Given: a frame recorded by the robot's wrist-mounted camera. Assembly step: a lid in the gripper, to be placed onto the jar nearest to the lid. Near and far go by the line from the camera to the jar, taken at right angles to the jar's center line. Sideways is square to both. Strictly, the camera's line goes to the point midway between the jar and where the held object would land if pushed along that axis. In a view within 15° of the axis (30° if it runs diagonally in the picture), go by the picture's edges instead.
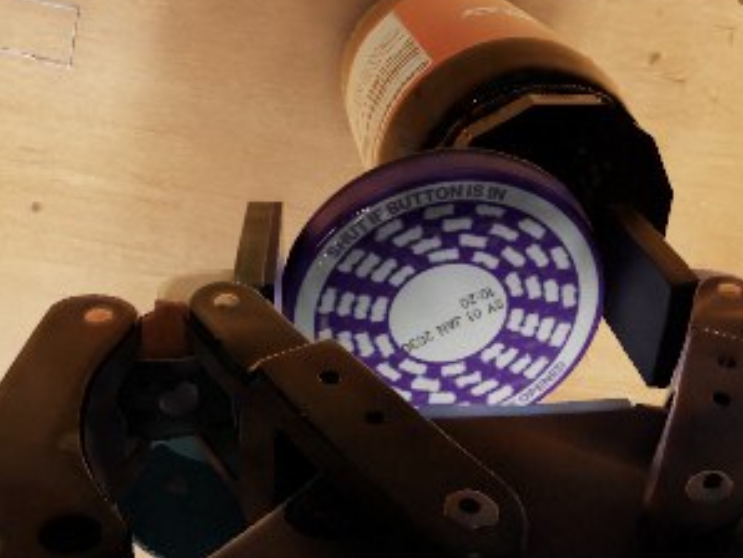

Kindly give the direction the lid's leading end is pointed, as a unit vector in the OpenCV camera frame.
[0.02, -0.37, 0.93]
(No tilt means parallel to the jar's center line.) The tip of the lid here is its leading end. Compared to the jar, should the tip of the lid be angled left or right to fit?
Left.
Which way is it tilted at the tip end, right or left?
right
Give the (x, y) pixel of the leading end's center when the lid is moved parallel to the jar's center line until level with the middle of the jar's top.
(431, 265)
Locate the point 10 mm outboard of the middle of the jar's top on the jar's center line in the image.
(568, 249)
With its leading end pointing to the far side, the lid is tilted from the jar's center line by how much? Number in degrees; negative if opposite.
-2
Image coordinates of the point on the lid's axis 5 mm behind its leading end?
(447, 309)
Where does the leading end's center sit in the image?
(443, 295)
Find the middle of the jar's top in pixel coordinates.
(553, 229)
